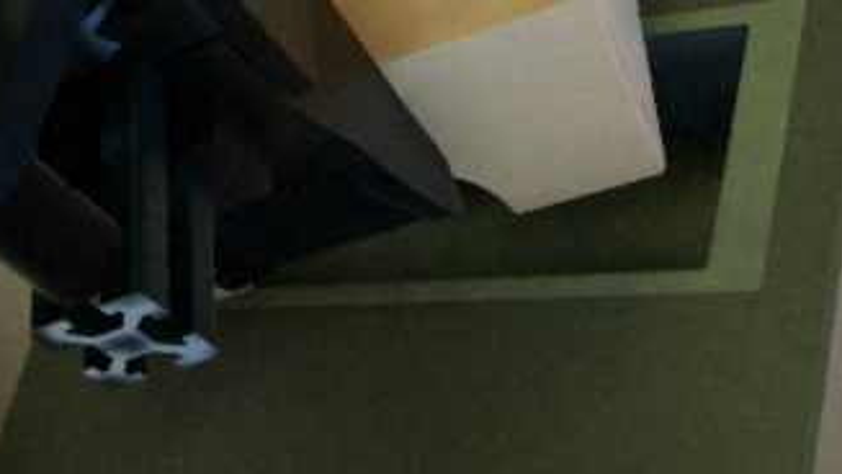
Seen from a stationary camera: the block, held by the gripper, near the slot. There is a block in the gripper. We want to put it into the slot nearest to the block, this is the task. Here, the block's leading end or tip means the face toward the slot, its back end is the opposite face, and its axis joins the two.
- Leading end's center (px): (373, 143)
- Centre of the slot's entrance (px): (441, 165)
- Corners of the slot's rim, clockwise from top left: (235, 85), (750, 22), (707, 269), (168, 291)
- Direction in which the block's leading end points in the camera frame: [0.46, 0.37, 0.81]
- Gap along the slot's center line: 3.4 mm
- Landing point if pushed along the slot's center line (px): (385, 161)
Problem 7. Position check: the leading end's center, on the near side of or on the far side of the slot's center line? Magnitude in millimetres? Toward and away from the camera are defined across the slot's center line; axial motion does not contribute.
5.1 mm to the far side
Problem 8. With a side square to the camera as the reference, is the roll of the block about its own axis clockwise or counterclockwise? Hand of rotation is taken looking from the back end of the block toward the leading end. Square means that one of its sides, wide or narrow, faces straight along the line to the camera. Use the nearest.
Clockwise
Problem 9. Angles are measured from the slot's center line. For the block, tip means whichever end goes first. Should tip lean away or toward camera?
toward
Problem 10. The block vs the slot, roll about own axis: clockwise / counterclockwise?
Counterclockwise
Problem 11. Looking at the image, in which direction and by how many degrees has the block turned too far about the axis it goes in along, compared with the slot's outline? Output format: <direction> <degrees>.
counterclockwise 16
